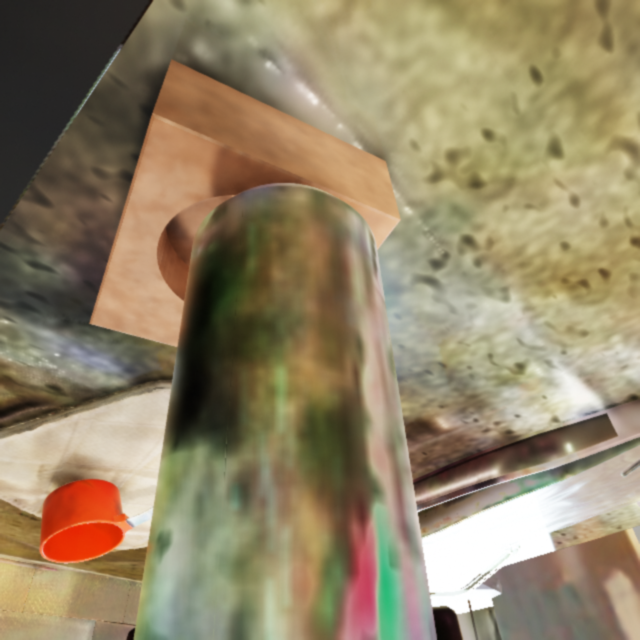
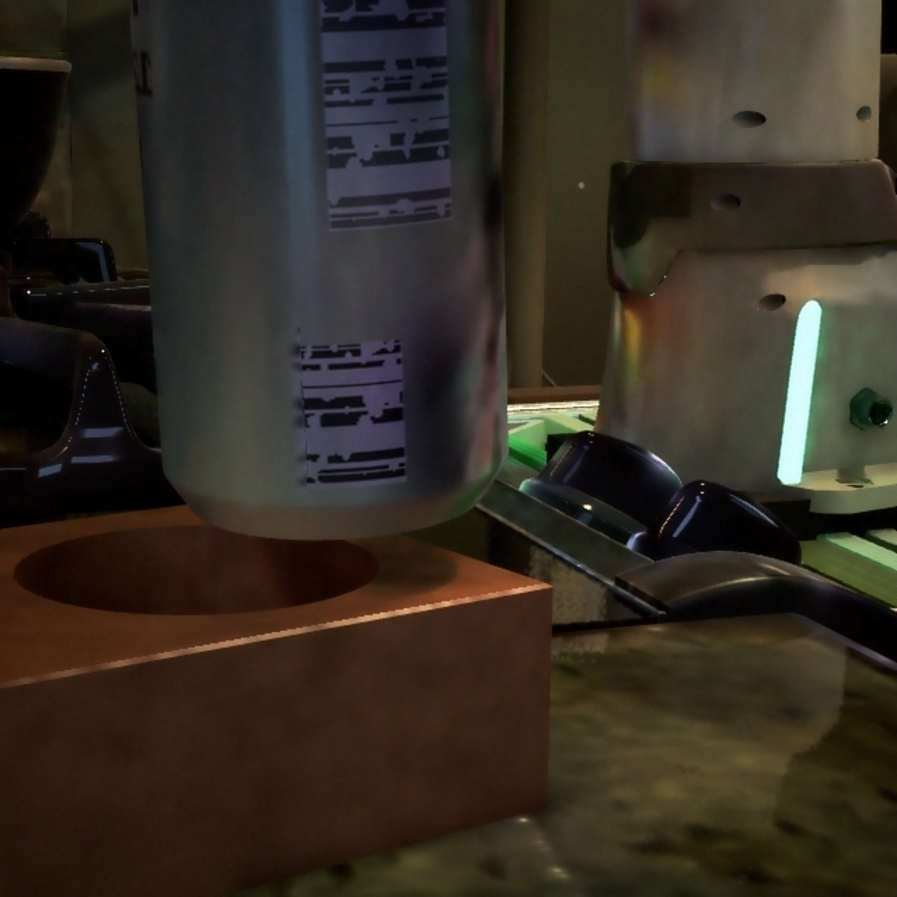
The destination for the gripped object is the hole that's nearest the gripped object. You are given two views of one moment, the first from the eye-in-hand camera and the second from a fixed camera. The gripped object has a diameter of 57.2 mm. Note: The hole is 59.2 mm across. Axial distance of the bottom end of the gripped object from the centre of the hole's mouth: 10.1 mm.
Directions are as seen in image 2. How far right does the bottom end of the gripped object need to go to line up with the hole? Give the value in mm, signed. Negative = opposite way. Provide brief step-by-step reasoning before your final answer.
Leading end at (338, 496), hole at (199, 565)
Gap along the axis ≈ 10.1 mm
Pushed straight in, it lands at (338, 555)
Its miss has a component of 138.9 px right
Scale that way ≈ 6.06 px/mm
Offset = 138.9 / 6.06 = 22.9 mm
So: -22.9

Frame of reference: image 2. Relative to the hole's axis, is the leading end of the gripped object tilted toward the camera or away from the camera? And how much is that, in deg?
Away, 4°

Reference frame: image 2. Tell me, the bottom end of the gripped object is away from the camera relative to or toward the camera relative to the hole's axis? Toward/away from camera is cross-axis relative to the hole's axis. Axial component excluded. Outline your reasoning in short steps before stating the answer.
Image 2: leading end at (338, 496), hole at (199, 565)
Image 1: leading end at (285, 244), hole at (242, 265)
Let g be the gap along the axis, d the offset away from image 2's camera, and s the offset to the right in image 2
s ≈ 22.9 mm
In image 2 it looks 11.1 mm out along the axis: 0.97 g + 0.25 d - 0.01 s = 11.1
In image 1 it looks -8.0 mm out along the axis: 0.67 g - 0.57 d - 0.48 s = -8.0
Solving: g = 10.0 mm, d = 6.5 mm
So: Away

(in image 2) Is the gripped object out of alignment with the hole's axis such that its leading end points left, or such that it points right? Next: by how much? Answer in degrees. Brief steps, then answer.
Leading end at (338, 496)
50 mm back along its center line: (324, 197)
If it were straight, that would be at (339, 195)
The difference has a component of 16.1 px left
At about 6.21 px/mm, that's 16.1 / 6.21 = 2.6 mm
Its rear end leans asin(2.6 / 50) = 3° that way, so its leading end points right
So: Right, 3°
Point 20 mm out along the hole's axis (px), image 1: (239, 305)
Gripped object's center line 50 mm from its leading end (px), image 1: (286, 378)
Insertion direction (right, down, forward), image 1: [-0.05, -0.74, 0.67]
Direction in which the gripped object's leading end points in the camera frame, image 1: [-0.04, -0.80, 0.60]
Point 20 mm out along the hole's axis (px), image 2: (197, 445)
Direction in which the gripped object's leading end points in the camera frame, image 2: [0.03, 0.97, 0.26]
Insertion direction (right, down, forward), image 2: [-0.01, 0.98, 0.18]
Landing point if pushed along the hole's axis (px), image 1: (285, 224)

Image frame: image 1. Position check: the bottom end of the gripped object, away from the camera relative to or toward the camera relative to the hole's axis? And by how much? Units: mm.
Toward, 19.0 mm
